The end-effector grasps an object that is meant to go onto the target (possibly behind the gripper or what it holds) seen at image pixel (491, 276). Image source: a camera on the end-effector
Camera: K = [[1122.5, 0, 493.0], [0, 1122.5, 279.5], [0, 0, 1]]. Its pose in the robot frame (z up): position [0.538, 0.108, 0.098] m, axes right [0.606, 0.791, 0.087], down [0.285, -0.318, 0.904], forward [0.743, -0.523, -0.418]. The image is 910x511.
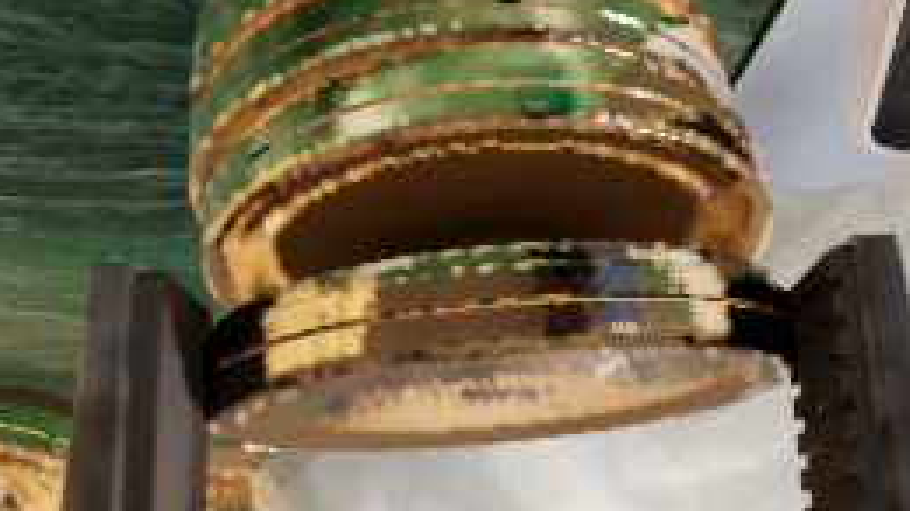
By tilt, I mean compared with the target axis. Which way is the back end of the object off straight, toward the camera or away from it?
Away from the camera, by 10°.
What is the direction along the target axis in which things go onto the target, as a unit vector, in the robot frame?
[0.00, 0.00, -1.00]
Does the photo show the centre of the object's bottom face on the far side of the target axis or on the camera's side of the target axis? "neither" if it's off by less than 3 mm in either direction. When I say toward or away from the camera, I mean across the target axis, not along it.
neither
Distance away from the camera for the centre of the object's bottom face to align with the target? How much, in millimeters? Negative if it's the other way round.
-0.1
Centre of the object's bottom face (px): [495, 324]
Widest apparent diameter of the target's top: 572 px
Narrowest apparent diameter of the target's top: 246 px
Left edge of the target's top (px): [211, 303]
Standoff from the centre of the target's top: 6.8 mm
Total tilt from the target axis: 10°
